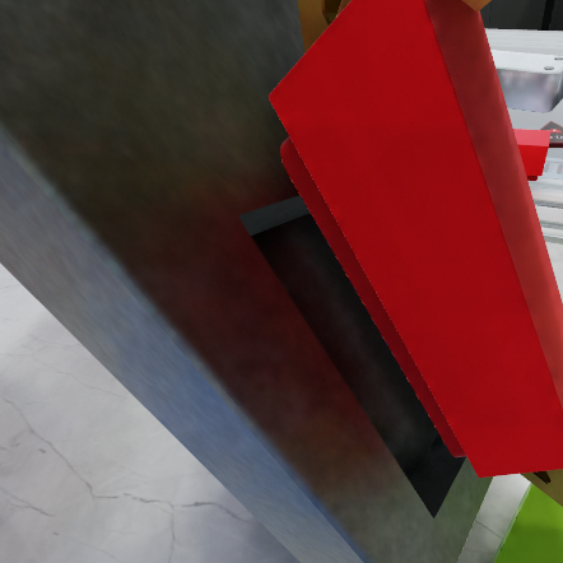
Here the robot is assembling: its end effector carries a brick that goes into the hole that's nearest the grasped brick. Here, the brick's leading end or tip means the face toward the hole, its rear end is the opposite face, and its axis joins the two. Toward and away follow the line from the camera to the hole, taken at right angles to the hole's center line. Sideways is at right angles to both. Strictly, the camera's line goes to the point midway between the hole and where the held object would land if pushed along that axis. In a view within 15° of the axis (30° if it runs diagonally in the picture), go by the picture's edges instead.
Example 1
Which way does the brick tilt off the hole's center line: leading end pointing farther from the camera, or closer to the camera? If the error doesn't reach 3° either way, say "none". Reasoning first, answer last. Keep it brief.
If it were straight, the brick would be seen about 55° from end-on
It's seen about 62° from end-on
Its rear end leans 62 - 55 = 7° farther from the camera, so its leading end points closer to the camera
Answer: Closer

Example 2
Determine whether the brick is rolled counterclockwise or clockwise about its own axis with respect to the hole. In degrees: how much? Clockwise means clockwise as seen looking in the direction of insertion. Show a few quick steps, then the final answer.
Across its leading end, its midline runs from (320, 137) to (469, 424)
Matched to the hole, that would run from (324, 137) to (468, 427)
So it's rolled about 2° counterclockwise
Answer: Counterclockwise, 2°

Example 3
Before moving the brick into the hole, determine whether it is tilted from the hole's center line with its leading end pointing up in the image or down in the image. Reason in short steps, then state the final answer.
Leading end at (410, 310)
20 mm back along its center line: (509, 267)
If it were straight, that would be at (506, 273)
The difference has a component of 5.3 px up in the image
At about 6.58 px/mm, that's 5.3 / 6.58 = 0.8 mm
Its rear end leans asin(0.8 / 20) = 2° that way, so its leading end points down in the image
Answer: Down

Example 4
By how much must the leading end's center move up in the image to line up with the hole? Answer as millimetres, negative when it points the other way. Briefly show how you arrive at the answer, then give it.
Leading end at (410, 310), hole at (400, 358)
Gap along the axis ≈ 5.6 mm
Pushed straight in, it lands at (389, 319)
Its miss has a component of 40.8 px up in the image
Scale that way ≈ 5.01 px/mm
Offset = 40.8 / 5.01 = 8.1 mm
Answer: -8.1

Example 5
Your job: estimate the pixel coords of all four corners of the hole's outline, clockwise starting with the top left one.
(237, 215), (361, 174), (480, 429), (434, 519)
